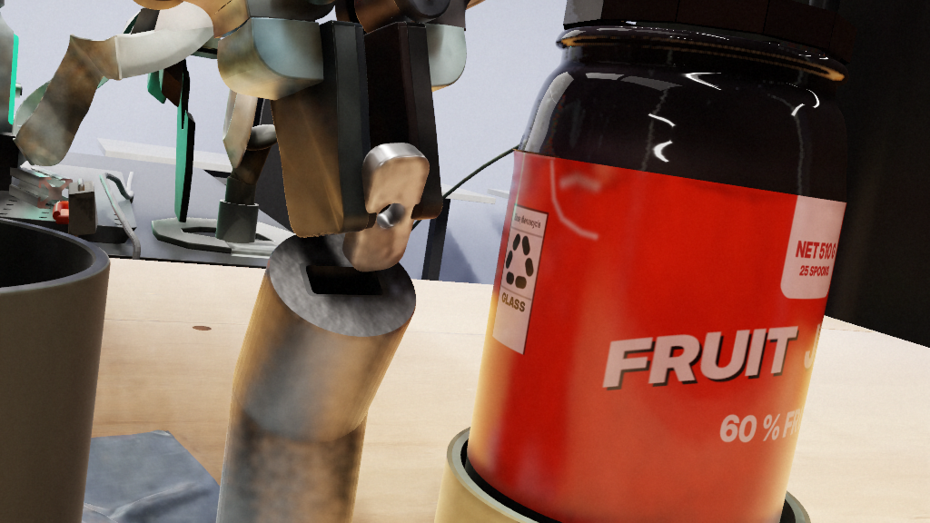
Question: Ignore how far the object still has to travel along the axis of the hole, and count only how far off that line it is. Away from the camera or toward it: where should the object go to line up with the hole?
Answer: Toward it

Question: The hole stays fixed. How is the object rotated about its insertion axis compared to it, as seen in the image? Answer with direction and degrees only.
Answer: counterclockwise 12.0 degrees

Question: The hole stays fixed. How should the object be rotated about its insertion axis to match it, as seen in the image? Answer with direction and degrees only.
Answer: clockwise 12.0 degrees

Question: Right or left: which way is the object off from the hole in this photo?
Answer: It's off to the right.

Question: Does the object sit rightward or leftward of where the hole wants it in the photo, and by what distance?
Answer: Rightward, 3.3 mm

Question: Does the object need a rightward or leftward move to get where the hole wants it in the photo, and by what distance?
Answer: Leftward, 3.3 mm

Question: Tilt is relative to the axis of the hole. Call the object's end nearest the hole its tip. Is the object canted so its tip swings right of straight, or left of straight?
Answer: Right

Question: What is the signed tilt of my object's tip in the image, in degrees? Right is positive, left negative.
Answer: 5.6°

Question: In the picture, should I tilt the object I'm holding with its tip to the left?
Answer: Yes

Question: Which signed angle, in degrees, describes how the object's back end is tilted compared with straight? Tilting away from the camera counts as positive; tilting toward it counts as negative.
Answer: +5.0°
